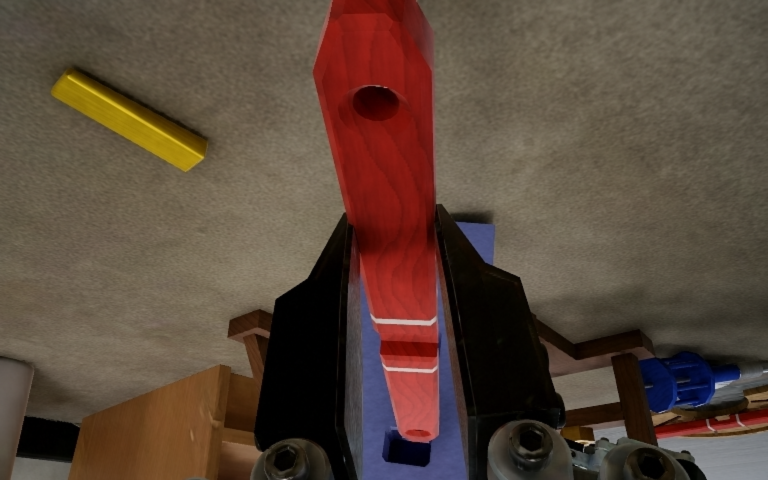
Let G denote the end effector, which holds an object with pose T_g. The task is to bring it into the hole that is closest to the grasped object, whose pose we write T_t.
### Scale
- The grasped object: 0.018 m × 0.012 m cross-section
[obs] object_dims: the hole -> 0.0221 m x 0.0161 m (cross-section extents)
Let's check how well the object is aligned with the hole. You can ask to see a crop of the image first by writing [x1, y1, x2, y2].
[350, 360, 470, 480]
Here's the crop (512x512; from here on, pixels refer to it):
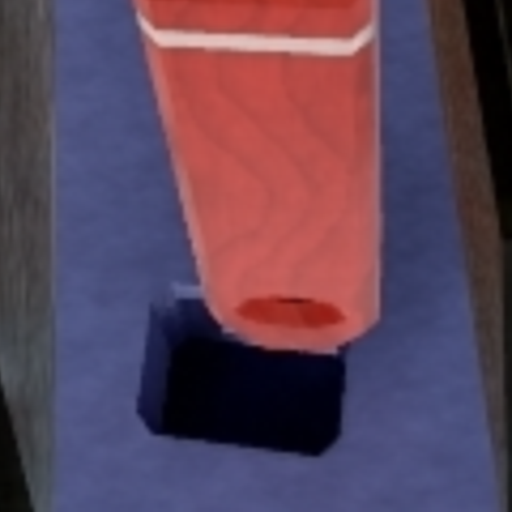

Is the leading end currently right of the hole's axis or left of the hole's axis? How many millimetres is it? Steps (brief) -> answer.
Leading end at (298, 297), hole at (243, 368)
Gap along the axis ≈ 3.3 mm
Pushed straight in, it lands at (299, 303)
Its miss has a component of 56.7 px right
Scale that way ≈ 9.09 px/mm
Offset = 56.7 / 9.09 = 6.2 mm
=> 6.2 mm right

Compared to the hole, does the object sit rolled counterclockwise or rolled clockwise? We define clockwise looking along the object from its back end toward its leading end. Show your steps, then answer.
Across its leading end, its midline runs from (250, 294) to (345, 300)
Matched to the hole, that would run from (251, 291) to (345, 302)
So it's rolled about 3° counterclockwise
=> Counterclockwise

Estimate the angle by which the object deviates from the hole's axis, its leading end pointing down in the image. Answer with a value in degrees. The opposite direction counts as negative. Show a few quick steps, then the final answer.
Leading end at (298, 297)
50 mm back along its center line: (280, 153)
If it were straight, that would be at (282, 178)
The difference has a component of 25.4 px up in the image
At about 10.85 px/mm, that's 25.4 / 10.85 = 2.3 mm
Its back end leans asin(2.3 / 50) = 3° that way, so its leading end points down in the image
=> 3

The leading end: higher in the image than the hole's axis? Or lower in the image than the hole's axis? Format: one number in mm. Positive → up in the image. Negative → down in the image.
6.8

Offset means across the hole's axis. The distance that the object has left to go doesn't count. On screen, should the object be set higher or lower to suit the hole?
lower
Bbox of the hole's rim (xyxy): [133, 280, 352, 459]
